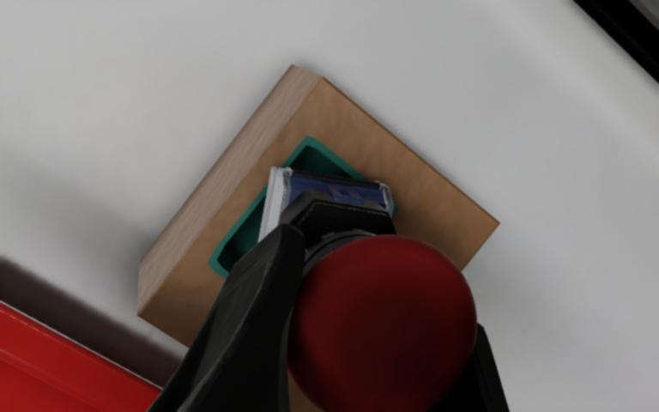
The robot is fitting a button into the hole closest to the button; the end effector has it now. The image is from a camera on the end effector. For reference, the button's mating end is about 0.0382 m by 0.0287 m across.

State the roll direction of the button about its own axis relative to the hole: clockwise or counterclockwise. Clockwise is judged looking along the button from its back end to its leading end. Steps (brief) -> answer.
Across its leading end, its midline runs from (260, 225) to (359, 238)
Matched to the hole, that would run from (270, 202) to (348, 260)
So it's rolled about 28° counterclockwise
Answer: Counterclockwise
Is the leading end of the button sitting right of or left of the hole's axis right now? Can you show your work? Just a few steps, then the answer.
Leading end at (310, 231), hole at (304, 234)
Gap along the axis ≈ 2.5 mm
Pushed straight in, it lands at (308, 229)
Its miss has a component of 4.4 px right
Scale that way ≈ 3.54 px/mm
Offset = 4.4 / 3.54 = 1.2 mm
Answer: Right
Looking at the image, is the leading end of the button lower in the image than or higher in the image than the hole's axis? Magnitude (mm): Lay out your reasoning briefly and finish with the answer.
Leading end at (310, 231), hole at (304, 234)
Gap along the axis ≈ 2.5 mm
Pushed straight in, it lands at (308, 229)
Its miss has a component of 5.0 px up in the image
Scale that way ≈ 3.46 px/mm
Offset = 5.0 / 3.46 = 1.4 mm
Answer: 1.4 mm higher
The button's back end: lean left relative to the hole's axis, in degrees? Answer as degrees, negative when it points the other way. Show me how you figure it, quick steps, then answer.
Leading end at (310, 231)
50 mm back along its center line: (356, 295)
If it were straight, that would be at (356, 296)
The difference has a component of 0.2 px left
At about 4.56 px/mm, that's 0.2 / 4.56 = 0.0 mm
Its back end leans asin(0.0 / 50) = 0° that way
Answer: 0
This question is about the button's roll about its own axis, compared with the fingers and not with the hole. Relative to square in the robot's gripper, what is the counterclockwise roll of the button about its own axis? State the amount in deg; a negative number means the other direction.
22
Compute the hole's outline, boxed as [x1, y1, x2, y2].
[212, 141, 393, 322]
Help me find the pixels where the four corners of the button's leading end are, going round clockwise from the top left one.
(271, 165), (370, 180), (347, 293), (250, 283)
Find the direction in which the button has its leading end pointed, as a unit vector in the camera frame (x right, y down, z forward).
[-0.22, -0.24, 0.95]
